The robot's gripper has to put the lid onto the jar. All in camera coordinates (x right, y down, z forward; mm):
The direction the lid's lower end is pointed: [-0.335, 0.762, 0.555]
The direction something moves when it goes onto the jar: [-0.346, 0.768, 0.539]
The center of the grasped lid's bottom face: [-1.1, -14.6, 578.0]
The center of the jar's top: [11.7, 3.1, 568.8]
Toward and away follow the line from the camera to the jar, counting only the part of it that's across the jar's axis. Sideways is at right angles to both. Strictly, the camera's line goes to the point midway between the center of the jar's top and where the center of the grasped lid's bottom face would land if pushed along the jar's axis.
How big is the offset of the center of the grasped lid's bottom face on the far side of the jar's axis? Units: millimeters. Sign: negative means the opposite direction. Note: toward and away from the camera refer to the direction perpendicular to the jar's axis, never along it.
13
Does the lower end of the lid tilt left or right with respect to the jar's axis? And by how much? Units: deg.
0°
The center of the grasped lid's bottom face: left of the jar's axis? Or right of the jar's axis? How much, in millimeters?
Left, 19 mm
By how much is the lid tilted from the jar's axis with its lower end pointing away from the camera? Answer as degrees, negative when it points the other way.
1
